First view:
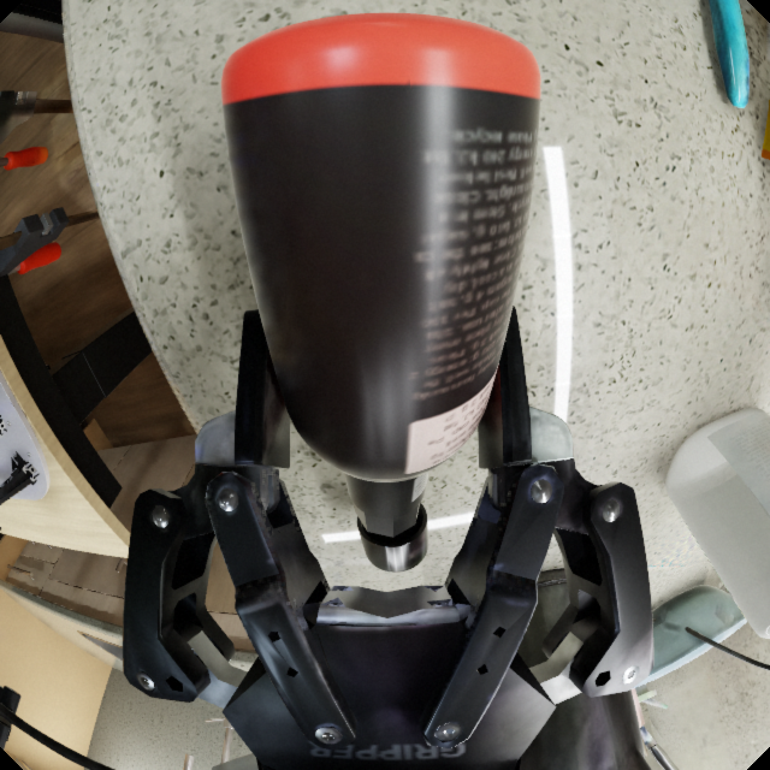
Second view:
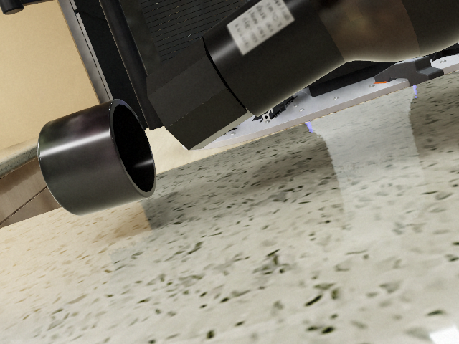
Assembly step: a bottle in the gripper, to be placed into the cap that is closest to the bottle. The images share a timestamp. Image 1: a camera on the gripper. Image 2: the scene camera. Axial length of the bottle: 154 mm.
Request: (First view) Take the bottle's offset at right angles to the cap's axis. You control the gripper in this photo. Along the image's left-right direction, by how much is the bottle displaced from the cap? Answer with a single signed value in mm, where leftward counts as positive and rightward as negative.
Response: +1.1 mm
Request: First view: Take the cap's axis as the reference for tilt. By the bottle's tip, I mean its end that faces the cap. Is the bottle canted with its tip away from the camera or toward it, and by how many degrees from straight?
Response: Tip away from the camera, 17°
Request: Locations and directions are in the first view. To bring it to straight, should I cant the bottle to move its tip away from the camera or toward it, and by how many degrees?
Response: Tip toward the camera, 17°
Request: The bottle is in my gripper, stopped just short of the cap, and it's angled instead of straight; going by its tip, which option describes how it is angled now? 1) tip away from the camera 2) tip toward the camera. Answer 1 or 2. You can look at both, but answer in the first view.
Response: 1
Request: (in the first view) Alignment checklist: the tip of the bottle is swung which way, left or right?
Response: left
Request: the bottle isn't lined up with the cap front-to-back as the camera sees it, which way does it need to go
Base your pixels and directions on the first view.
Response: back, away from the camera
